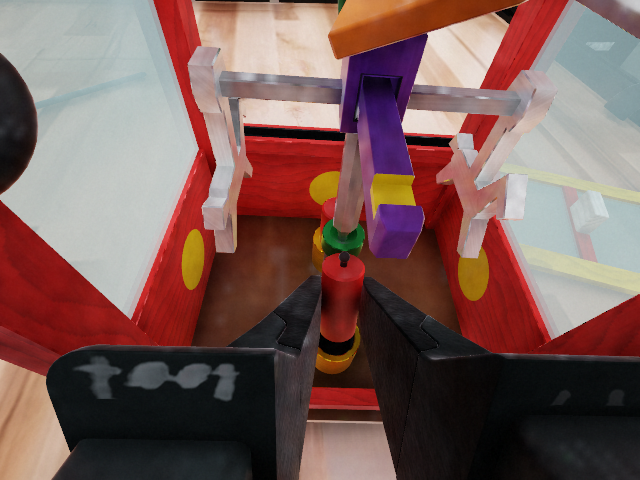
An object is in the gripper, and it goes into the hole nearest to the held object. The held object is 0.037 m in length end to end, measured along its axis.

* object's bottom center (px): (337, 327)
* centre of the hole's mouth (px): (335, 335)
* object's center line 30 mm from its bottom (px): (343, 269)
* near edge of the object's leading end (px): (332, 342)
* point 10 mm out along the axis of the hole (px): (337, 326)
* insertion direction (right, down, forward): [-0.06, 0.60, 0.80]
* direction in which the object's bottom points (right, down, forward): [-0.03, 0.80, 0.59]
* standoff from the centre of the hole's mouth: 4.3 mm
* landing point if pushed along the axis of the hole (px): (335, 331)
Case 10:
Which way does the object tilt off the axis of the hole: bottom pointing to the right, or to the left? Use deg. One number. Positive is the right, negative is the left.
6
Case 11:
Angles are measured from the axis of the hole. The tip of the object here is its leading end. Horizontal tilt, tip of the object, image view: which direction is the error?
Right
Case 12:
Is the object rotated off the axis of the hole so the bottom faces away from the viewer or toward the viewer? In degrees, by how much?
toward, 16°
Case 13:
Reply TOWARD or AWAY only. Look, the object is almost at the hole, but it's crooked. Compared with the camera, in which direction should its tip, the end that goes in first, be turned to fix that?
AWAY
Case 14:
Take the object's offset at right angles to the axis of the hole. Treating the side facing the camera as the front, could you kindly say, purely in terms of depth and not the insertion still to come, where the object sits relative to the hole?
Behind it
